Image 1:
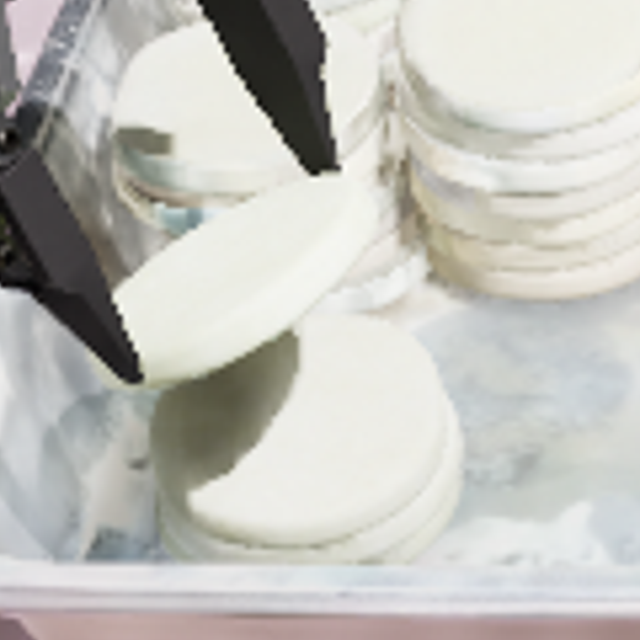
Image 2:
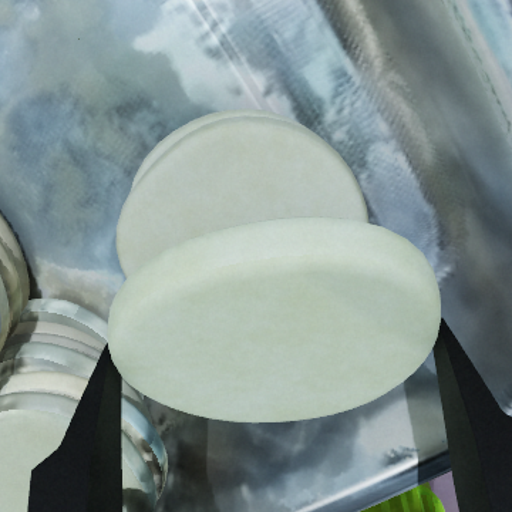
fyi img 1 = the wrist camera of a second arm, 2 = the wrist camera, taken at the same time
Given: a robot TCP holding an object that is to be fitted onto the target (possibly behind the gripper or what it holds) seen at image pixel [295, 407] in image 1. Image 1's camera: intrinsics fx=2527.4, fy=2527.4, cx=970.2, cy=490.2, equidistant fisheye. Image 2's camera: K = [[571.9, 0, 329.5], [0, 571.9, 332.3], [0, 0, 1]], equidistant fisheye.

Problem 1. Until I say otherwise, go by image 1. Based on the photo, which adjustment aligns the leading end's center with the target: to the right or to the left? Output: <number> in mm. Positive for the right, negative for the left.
7.5
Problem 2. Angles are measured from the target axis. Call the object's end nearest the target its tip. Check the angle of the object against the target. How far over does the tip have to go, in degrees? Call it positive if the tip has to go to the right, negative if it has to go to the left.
-20°
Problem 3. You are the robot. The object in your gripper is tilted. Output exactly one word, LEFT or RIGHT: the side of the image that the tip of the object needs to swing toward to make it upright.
LEFT
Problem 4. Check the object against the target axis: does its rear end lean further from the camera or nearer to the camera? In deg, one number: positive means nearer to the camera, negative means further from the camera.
-20
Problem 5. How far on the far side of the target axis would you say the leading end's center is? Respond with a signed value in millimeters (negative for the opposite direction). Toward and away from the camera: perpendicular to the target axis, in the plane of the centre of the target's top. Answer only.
-6.5
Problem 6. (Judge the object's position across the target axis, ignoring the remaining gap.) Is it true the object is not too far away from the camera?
Yes
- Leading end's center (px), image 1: [241, 296]
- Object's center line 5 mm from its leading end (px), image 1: [230, 278]
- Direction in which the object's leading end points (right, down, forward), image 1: [0.39, 0.78, 0.49]
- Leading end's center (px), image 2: [276, 324]
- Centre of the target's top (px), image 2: [240, 251]
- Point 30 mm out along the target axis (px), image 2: [235, 300]
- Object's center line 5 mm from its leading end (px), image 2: [277, 343]
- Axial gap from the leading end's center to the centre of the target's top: 41.1 mm
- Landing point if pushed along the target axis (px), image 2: [275, 251]
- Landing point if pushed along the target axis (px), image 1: [268, 431]
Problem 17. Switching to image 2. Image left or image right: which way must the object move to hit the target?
Image left
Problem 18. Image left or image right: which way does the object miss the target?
Image right
